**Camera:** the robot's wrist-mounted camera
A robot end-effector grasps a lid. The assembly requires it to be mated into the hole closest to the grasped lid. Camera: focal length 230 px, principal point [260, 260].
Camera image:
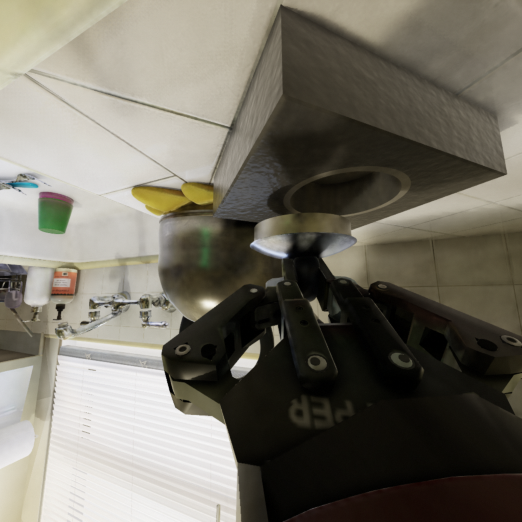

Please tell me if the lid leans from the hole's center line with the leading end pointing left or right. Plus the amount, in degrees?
0.0 deg
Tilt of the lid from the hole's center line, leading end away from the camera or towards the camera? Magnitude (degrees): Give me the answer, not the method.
1.1 deg towards
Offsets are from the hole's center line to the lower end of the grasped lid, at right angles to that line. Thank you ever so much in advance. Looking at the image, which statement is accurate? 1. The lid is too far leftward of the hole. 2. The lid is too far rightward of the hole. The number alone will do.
1
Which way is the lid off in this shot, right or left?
It's off to the left.
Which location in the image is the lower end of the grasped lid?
[300, 228]
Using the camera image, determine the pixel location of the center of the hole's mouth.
[341, 198]
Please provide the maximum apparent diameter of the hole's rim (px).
113
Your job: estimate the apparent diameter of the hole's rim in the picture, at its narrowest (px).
42
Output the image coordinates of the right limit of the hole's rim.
[399, 192]
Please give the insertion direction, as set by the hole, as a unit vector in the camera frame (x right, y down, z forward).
[0.00, -0.99, 0.15]
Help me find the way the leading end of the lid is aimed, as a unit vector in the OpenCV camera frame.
[-0.01, -0.99, 0.13]
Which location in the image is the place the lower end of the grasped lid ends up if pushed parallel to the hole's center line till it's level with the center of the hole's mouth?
[299, 199]
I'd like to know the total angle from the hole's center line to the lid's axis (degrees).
1.1
